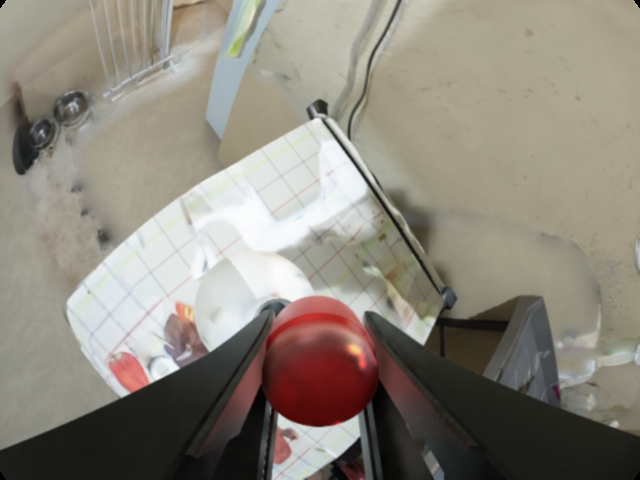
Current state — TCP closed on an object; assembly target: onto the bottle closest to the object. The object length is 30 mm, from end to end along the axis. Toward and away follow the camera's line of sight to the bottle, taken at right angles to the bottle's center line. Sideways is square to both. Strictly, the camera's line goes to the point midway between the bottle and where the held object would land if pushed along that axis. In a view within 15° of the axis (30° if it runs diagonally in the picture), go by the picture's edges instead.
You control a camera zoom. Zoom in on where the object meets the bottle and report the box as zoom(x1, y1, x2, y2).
zoom(210, 230, 420, 440)
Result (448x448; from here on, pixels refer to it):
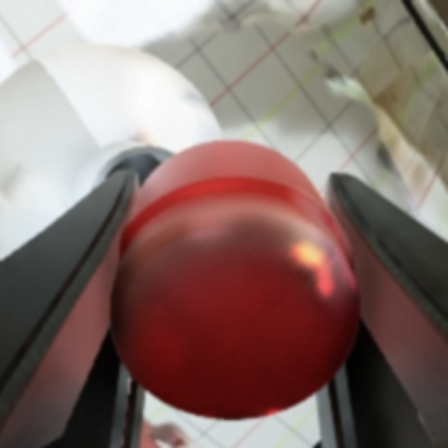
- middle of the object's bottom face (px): [228, 230]
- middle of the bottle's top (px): [147, 202]
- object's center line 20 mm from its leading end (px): [233, 290]
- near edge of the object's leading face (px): [145, 180]
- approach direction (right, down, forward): [-0.42, 0.14, 0.90]
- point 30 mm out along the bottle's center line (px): [205, 233]
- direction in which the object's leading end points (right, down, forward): [-0.04, 0.01, 1.00]
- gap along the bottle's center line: 31.2 mm
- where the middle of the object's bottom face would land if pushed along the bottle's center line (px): [162, 200]

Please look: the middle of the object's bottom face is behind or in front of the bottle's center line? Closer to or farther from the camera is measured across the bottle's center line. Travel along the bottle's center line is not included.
behind

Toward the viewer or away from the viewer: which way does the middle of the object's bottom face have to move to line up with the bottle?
toward

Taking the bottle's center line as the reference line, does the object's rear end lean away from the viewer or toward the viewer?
toward

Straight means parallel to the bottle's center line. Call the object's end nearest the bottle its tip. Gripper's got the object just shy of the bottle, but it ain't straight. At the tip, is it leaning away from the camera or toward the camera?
Away

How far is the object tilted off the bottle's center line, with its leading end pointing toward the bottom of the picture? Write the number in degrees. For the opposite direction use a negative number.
-18
